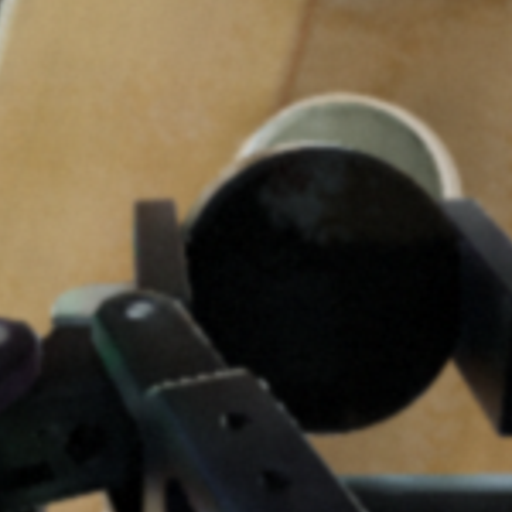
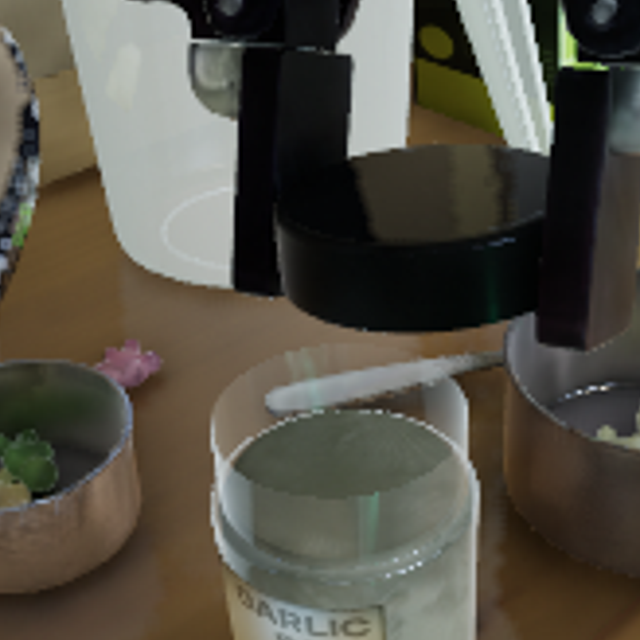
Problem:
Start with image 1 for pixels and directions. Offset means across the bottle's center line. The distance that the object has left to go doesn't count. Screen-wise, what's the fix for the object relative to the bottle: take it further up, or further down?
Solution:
Take it further up on the screen.
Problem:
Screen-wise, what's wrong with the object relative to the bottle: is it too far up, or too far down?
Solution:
It's too far down on the screen.
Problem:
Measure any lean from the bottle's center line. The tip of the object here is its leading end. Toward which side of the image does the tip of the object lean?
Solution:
Left
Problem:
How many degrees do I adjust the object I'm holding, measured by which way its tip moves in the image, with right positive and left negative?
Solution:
6°
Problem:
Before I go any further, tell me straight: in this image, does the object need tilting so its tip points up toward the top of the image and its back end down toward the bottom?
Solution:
No
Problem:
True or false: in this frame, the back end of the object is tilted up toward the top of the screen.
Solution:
False
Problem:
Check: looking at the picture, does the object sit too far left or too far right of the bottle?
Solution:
Too far left
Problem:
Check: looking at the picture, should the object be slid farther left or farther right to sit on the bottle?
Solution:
Farther right
